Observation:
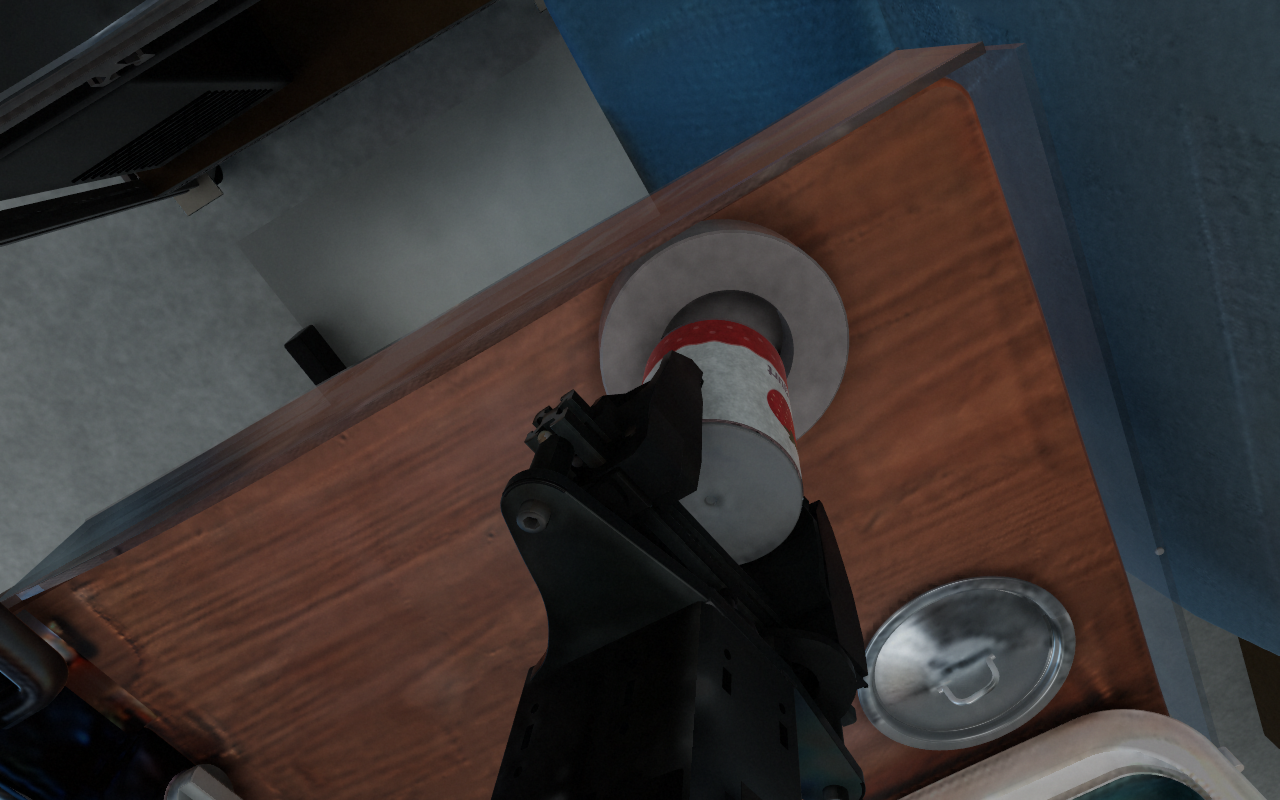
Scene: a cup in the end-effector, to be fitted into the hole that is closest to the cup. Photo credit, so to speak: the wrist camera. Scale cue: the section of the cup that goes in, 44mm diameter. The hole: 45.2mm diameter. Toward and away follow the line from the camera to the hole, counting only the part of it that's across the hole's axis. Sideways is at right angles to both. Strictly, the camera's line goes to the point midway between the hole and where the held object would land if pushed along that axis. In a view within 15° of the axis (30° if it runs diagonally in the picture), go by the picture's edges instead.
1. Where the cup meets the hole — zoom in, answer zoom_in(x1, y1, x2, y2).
zoom_in(510, 180, 850, 520)
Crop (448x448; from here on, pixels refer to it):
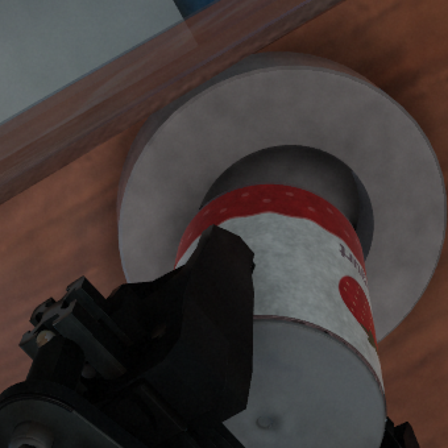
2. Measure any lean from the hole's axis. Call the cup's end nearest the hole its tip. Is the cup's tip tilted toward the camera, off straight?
Yes.
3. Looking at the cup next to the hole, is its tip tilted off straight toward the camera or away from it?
Its tip is tilted off toward the camera.
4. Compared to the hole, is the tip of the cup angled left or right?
Right.
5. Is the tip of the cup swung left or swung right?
It's swung right.
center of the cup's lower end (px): (269, 264)
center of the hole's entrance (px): (284, 233)
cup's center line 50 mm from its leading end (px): (265, 390)
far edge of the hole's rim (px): (320, 305)
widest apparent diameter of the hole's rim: 182 px
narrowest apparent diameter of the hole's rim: 166 px
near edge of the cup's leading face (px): (230, 188)
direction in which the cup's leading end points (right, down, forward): [0.10, -0.51, 0.86]
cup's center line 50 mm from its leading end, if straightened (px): (313, 361)
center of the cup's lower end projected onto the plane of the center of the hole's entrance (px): (259, 242)
